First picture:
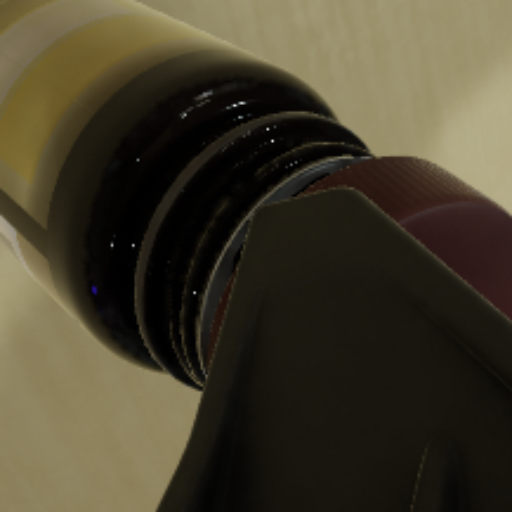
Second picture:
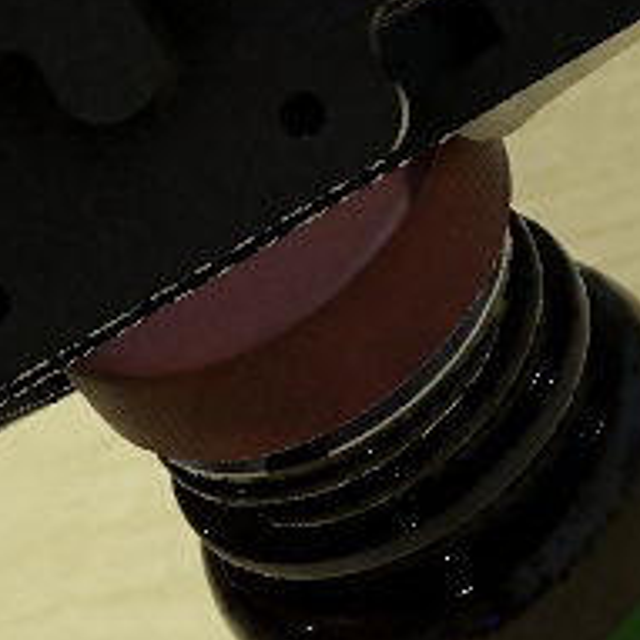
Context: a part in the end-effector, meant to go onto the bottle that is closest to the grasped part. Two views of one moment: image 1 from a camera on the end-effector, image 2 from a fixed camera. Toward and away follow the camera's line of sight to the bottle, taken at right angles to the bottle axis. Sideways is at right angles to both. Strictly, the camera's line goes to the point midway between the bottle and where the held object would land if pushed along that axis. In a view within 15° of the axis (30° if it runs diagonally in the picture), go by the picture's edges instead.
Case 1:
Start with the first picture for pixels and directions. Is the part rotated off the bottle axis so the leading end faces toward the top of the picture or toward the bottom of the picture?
up
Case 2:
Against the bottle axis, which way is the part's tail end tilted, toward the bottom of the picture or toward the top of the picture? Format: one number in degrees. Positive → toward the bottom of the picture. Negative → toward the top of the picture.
4
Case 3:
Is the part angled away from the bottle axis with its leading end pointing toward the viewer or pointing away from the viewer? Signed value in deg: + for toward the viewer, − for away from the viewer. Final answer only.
0
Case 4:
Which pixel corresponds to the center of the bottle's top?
(324, 295)
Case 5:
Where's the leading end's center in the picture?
(351, 309)
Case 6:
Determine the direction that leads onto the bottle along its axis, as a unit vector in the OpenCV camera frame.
[-0.59, -0.35, 0.72]
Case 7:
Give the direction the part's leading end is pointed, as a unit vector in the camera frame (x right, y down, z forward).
[-0.55, -0.41, 0.73]
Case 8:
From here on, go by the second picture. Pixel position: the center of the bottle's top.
(310, 299)
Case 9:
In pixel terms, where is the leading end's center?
(289, 260)
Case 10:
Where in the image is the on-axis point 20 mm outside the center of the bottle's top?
(190, 142)
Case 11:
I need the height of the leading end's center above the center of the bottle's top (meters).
0.004 m
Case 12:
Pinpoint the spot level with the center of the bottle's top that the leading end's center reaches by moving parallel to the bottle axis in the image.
(314, 293)
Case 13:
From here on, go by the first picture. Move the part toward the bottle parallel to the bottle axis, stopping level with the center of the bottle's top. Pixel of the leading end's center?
(329, 294)
